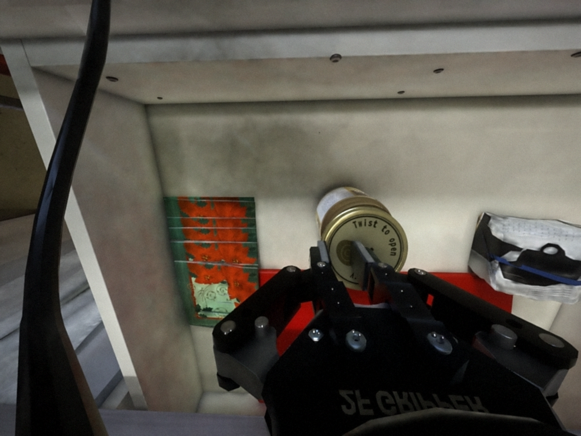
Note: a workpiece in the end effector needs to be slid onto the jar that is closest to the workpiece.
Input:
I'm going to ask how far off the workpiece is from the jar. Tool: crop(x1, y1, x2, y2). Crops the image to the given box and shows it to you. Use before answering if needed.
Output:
crop(280, 160, 430, 310)
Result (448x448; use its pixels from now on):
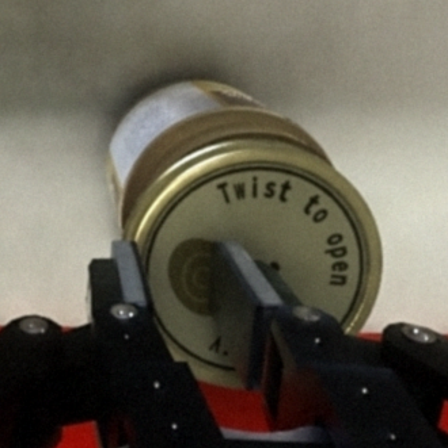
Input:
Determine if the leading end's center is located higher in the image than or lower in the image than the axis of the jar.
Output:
Lower
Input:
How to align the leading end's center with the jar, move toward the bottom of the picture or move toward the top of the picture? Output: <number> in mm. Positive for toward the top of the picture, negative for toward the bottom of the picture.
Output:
3
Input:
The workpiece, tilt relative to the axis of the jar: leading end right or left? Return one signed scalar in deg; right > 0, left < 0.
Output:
-1
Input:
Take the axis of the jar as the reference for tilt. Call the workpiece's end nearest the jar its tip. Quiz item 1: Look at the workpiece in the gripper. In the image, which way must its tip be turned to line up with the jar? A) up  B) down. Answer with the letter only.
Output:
A
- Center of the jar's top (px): [244, 235]
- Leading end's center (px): [243, 262]
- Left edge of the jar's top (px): [136, 233]
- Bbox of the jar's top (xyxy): [136, 131, 354, 327]
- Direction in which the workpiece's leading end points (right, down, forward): [0.03, -0.17, 0.99]
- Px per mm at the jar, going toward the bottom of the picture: 3.0
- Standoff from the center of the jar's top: 14 mm
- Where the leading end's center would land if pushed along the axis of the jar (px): [230, 243]
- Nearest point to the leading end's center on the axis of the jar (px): [258, 253]
